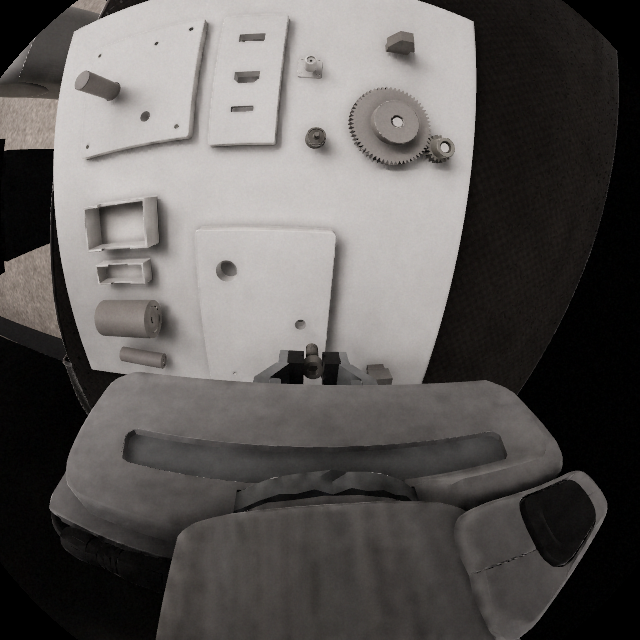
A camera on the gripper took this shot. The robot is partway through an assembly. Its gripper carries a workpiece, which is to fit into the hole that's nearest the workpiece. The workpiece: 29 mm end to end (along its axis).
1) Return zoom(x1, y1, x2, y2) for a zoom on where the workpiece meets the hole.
zoom(250, 300, 350, 400)
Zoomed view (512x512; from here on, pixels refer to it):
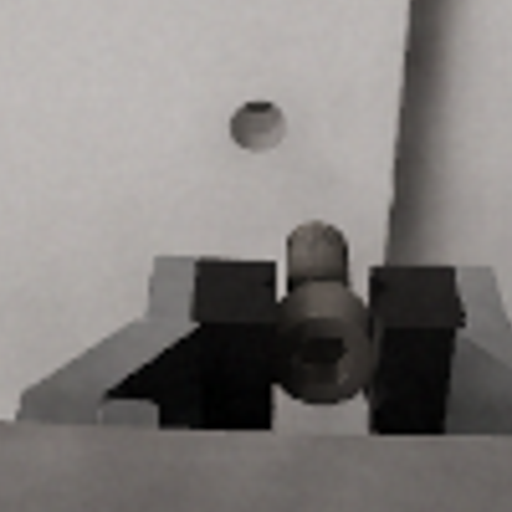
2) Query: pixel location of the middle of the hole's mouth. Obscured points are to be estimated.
(258, 127)
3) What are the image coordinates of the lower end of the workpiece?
(317, 246)
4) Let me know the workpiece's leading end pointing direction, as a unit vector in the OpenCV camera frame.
[-0.05, -0.38, 0.92]
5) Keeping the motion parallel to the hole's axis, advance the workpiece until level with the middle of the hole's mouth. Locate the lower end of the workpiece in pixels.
(305, 111)
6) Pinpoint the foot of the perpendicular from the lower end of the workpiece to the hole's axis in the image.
(262, 265)
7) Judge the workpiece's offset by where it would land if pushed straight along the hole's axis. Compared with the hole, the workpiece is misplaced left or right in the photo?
Right
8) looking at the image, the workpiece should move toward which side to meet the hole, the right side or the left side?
the left side
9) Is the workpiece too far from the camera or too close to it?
Too close to the camera, by 2.5 mm.
